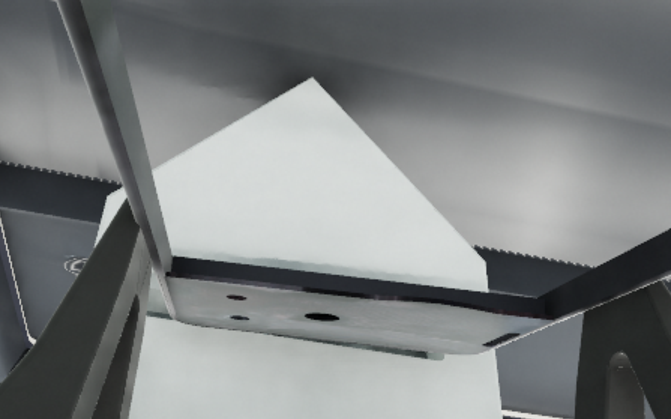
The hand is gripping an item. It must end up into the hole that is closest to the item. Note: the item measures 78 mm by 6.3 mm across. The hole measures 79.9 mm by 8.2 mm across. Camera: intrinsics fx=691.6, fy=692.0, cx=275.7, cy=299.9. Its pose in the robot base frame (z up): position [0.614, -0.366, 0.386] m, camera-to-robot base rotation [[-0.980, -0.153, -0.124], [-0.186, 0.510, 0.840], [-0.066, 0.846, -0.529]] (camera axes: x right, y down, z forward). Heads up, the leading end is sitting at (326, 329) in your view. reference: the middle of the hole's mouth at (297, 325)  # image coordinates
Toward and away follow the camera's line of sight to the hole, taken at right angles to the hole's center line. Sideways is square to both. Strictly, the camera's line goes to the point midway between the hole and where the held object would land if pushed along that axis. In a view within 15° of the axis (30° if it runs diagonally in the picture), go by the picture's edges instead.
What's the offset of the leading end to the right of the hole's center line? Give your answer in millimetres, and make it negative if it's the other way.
7

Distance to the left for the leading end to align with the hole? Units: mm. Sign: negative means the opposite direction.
7

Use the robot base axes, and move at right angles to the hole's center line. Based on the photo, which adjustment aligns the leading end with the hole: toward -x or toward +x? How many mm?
7 mm +x

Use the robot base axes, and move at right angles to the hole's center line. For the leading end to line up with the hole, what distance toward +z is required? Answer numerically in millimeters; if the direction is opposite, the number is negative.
-2

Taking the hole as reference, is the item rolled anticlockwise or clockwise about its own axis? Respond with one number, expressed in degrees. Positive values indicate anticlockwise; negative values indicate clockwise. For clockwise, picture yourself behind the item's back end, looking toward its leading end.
1

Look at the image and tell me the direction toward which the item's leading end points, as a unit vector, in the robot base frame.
[-0.08, 0.94, -0.32]

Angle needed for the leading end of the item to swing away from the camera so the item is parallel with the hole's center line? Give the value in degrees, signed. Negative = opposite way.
-19

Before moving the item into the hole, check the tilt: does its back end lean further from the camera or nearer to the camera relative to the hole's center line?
nearer

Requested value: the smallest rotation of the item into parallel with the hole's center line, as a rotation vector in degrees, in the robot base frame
[19, 0, -5]

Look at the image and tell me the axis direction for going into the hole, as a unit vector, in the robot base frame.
[0.00, 1.00, 0.00]

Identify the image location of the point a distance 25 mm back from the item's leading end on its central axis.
(343, 308)

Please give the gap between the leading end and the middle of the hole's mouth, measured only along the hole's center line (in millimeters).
4

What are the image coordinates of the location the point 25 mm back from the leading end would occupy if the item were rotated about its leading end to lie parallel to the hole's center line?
(354, 276)

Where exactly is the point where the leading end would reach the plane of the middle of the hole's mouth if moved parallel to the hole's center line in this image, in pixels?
(322, 336)

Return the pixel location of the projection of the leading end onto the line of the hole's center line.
(300, 317)
